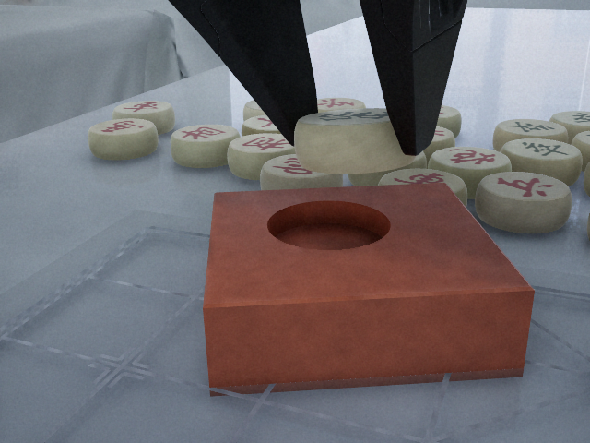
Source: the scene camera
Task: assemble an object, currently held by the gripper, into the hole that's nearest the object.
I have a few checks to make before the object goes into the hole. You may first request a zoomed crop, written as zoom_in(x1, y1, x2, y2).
zoom_in(200, 40, 470, 310)
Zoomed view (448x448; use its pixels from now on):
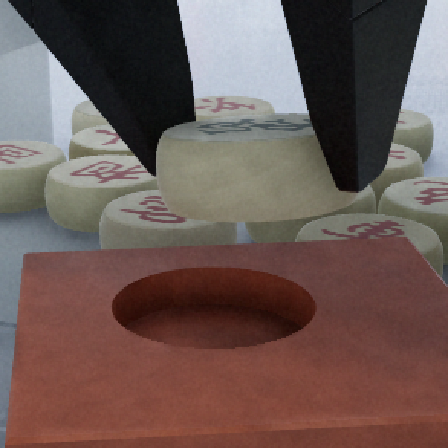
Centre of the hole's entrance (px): (213, 304)
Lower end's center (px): (260, 201)
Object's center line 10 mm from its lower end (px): (258, 145)
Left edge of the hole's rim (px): (111, 303)
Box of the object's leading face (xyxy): [163, 182, 359, 223]
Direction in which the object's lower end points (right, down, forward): [0.07, 0.96, 0.28]
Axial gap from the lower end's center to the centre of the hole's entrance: 18.3 mm
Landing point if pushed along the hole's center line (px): (258, 294)
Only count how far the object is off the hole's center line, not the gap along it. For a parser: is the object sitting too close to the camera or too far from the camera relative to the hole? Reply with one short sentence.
It is too far from the camera.
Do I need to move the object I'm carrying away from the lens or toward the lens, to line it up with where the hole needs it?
I need to move it toward the lens.
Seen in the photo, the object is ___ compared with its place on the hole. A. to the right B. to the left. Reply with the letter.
A
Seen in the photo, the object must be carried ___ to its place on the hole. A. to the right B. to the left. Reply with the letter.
B
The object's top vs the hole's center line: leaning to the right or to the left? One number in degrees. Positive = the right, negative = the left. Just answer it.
-3
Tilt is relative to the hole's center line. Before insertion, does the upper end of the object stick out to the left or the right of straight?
left
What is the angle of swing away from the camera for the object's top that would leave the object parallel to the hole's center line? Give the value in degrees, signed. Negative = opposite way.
-7
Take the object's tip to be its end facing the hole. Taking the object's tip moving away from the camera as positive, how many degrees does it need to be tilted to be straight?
7°
